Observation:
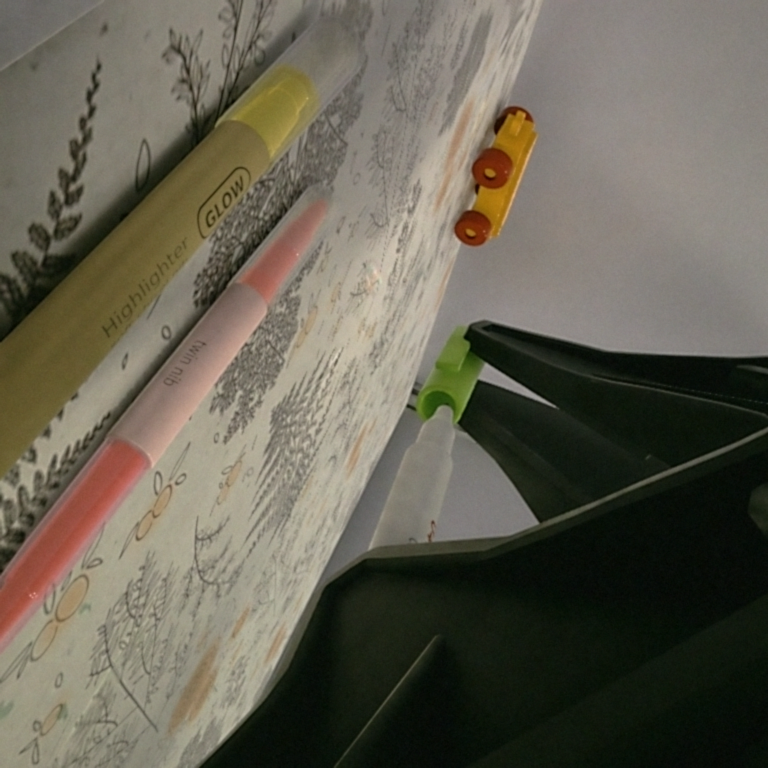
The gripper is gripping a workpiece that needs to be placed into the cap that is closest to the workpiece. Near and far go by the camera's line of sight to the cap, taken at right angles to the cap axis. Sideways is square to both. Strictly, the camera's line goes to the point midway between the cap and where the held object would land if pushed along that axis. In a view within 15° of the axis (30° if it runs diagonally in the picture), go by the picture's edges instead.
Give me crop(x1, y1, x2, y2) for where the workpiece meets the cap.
crop(390, 350, 520, 480)
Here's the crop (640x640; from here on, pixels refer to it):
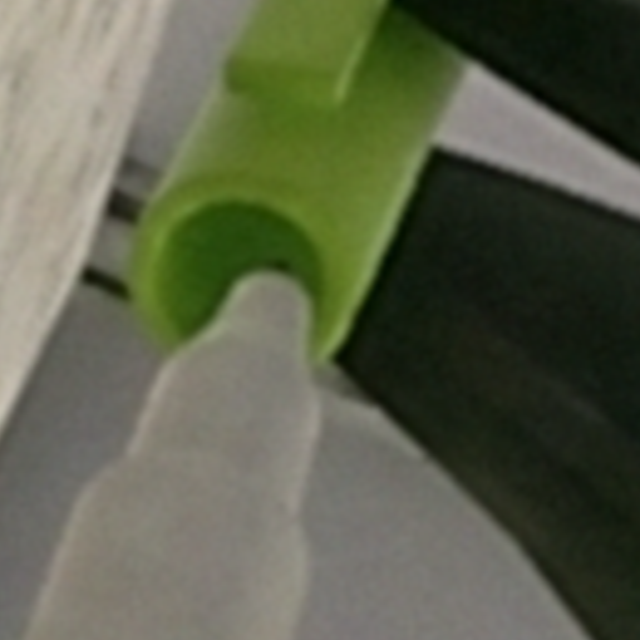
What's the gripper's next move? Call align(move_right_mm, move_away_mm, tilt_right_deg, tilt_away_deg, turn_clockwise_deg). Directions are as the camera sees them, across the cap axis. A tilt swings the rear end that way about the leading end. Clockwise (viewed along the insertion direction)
align(-1.5, 3.1, -4, -7, 0)
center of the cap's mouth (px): (239, 281)
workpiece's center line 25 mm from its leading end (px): (182, 571)
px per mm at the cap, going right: 20.9
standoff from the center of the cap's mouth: 2.8 mm
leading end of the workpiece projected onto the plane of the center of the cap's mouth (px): (295, 242)
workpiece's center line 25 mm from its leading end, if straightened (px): (170, 497)
